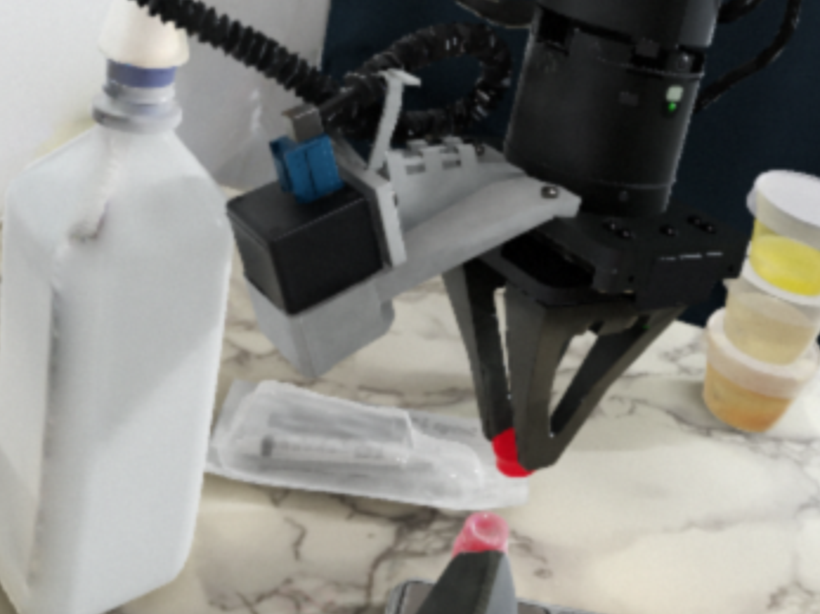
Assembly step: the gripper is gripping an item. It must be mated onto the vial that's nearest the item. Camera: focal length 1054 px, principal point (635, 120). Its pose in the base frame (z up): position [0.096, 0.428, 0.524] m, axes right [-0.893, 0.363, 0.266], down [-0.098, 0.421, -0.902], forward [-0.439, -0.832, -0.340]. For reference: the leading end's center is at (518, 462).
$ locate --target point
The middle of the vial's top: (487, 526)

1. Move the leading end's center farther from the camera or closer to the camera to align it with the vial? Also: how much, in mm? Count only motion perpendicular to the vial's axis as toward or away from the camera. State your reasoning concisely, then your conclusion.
Leading end at (518, 462), vial at (487, 526)
Gap along the axis ≈ 19.5 mm
Pushed straight on, it lands at (506, 505)
Its miss has a component of 25.7 px farther from the camera
Scale that way ≈ 2.01 px/mm
Offset = 25.7 / 2.01 = 12.8 mm
Answer: closer, 12.8 mm
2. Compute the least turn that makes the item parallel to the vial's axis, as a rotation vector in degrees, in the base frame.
[-2, -13, 0]
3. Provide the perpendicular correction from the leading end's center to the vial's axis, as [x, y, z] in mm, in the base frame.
[9.5, 9.5, 0.0]
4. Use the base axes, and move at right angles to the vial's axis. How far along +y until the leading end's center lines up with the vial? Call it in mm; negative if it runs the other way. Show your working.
Move right ≈ -4.3 mm, along [-0.90, 0.44, 0.00]
Move farther from the camera ≈ -12.8 mm, along [-0.44, -0.90, 0.00]
y: -4.3 × 0.44 + -12.8 × -0.9 = 9.6 mm
Answer: 9.6
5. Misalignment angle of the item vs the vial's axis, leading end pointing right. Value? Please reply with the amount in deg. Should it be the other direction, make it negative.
13
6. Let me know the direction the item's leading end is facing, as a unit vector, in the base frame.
[-0.23, 0.04, -0.97]
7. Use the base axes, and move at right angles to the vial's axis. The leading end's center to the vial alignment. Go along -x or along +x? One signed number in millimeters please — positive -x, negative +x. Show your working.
Move right ≈ -4.3 mm, along [-0.90, 0.44, 0.00]
Move farther from the camera ≈ -12.8 mm, along [-0.44, -0.90, 0.00]
x: -4.3 × -0.9 + -12.8 × -0.44 = 9.5 mm
Answer: -9.5
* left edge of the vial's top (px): (465, 520)
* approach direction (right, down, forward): [-0.27, 0.90, 0.34]
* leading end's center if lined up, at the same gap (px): (499, 482)
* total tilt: 14°
